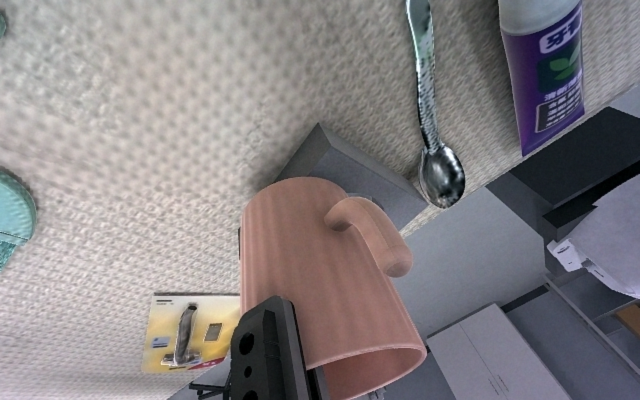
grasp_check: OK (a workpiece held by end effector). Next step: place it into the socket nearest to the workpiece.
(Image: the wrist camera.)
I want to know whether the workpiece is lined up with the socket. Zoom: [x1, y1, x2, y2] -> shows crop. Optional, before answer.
[160, 40, 510, 390]
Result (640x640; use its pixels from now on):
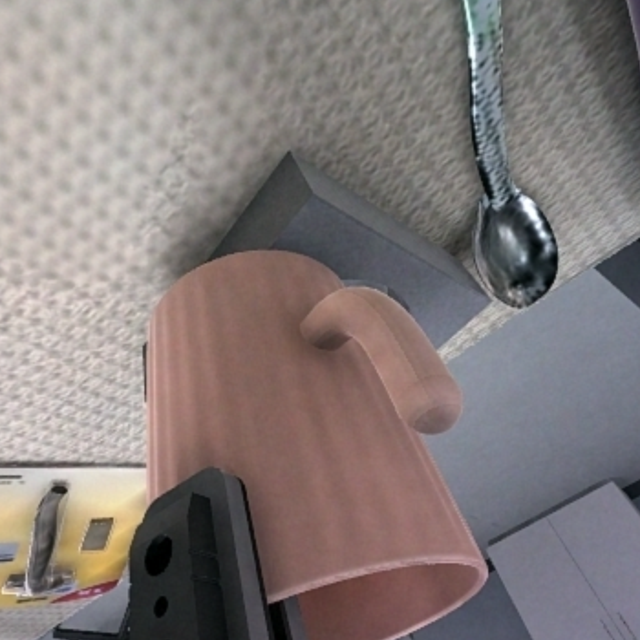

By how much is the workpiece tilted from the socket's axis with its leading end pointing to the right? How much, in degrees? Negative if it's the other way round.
1

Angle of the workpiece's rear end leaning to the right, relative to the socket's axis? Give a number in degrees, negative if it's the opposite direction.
-1

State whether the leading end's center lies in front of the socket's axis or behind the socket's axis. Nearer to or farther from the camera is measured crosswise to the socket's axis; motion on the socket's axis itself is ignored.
In front

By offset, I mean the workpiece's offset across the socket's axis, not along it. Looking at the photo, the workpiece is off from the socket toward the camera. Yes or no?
Yes
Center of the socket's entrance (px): [325, 351]
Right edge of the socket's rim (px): [412, 320]
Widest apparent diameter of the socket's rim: 187 px
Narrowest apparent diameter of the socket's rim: 116 px
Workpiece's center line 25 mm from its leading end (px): [265, 381]
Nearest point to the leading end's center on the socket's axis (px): [326, 353]
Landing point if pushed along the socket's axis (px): [251, 325]
